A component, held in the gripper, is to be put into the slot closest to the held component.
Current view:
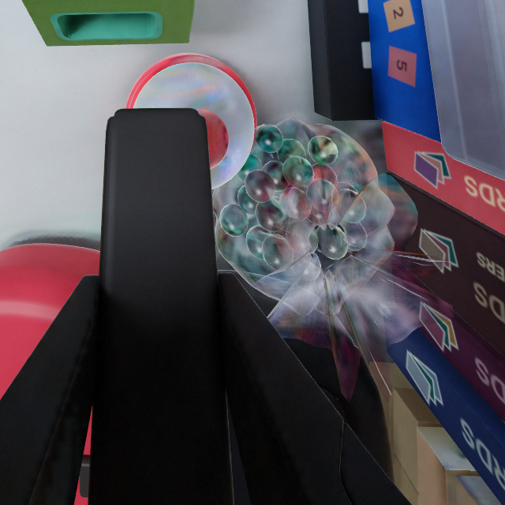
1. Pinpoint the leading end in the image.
(156, 109)

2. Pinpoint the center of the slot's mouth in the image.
(108, 26)

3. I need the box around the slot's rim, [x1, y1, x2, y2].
[54, 12, 156, 39]

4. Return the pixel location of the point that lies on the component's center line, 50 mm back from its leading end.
(158, 336)

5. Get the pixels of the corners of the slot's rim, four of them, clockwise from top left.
(54, 15), (156, 12), (156, 37), (65, 39)

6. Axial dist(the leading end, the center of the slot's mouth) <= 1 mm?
no

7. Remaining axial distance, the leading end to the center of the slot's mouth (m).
0.0276 m

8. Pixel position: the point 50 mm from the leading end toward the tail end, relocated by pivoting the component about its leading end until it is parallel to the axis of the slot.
(162, 347)

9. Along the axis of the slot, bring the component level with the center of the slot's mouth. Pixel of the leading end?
(154, 27)

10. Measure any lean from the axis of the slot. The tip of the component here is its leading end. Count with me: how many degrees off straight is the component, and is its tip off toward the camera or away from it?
9 degrees, toward the camera.

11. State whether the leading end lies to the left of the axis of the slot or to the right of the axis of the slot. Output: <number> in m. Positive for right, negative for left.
+0.0153

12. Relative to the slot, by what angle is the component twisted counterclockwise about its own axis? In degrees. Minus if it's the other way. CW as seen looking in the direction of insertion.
-1

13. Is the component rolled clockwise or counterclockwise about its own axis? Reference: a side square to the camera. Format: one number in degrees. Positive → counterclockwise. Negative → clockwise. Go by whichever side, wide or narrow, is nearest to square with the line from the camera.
-1
